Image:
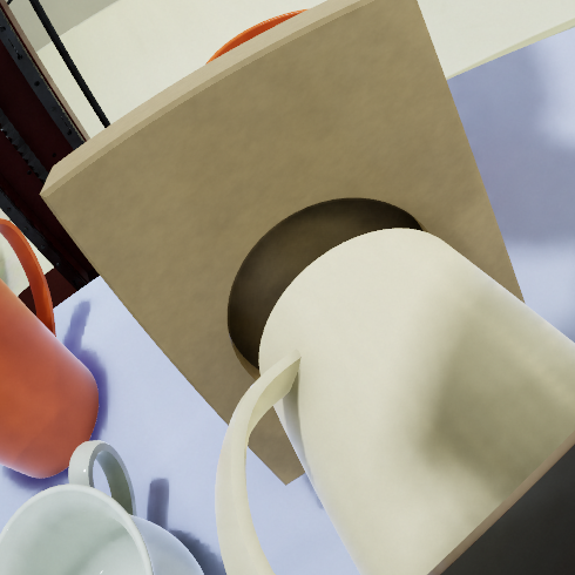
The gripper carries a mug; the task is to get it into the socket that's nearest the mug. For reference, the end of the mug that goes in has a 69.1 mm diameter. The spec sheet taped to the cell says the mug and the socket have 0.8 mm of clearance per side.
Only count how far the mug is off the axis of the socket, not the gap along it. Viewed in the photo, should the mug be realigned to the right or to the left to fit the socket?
Left
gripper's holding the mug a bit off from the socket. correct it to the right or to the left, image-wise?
to the left
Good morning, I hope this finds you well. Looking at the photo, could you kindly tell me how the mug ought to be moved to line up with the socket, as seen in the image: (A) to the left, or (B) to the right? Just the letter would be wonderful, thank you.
A
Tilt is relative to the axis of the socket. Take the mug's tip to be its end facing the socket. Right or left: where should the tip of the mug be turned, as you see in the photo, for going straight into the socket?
right
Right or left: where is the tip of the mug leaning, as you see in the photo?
left
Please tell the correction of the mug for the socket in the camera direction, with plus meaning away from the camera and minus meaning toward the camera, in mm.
-2.0 mm
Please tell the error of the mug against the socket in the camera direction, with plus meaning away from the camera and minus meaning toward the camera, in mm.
+2.0 mm
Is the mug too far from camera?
Yes
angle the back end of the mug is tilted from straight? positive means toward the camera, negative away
-11.5°
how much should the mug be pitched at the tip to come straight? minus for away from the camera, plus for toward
-11.5°
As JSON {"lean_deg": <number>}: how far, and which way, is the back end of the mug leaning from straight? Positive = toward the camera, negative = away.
{"lean_deg": -11.5}
